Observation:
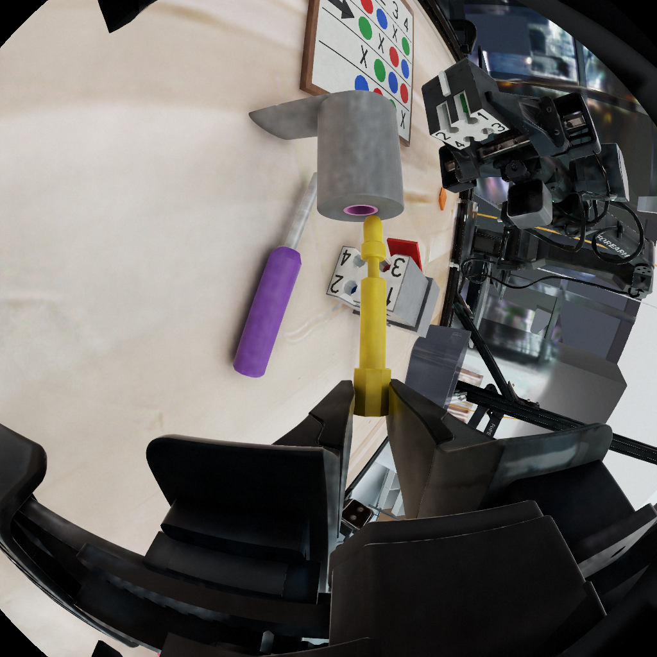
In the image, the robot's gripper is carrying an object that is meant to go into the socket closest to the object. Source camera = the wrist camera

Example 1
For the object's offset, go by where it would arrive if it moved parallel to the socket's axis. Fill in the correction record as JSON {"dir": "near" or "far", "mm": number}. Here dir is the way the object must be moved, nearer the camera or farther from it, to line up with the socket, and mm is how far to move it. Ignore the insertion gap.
{"dir": "near", "mm": 3.3}
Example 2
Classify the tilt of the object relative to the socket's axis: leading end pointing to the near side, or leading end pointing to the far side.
far side
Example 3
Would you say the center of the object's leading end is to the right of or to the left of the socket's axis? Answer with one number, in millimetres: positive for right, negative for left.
4.6
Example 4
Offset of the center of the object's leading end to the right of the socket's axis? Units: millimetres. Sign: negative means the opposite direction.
4.6
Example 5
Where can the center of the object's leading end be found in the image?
(372, 217)
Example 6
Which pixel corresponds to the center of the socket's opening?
(360, 210)
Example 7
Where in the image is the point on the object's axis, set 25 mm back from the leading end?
(373, 278)
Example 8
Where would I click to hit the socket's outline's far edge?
(361, 214)
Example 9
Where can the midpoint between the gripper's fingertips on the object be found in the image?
(368, 395)
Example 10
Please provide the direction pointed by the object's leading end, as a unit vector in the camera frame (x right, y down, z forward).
[0.03, -1.00, 0.08]
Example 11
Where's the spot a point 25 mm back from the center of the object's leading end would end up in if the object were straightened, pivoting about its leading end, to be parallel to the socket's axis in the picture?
(373, 280)
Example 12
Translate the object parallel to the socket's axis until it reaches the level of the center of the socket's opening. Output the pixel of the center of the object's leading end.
(372, 212)
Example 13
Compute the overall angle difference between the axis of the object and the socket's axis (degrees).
9
